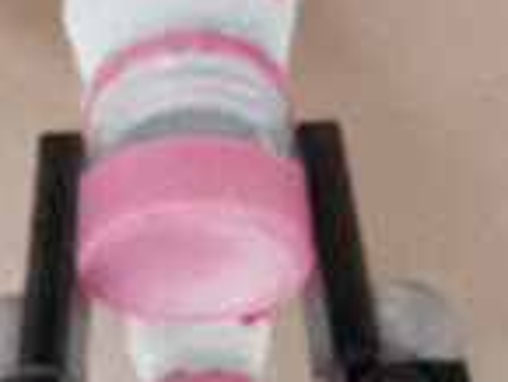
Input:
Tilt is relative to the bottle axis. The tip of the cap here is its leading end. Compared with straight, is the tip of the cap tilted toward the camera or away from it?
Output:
The tip is tilted 6° toward the camera.
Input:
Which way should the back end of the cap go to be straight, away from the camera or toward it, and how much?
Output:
Toward the camera, 6 degrees.
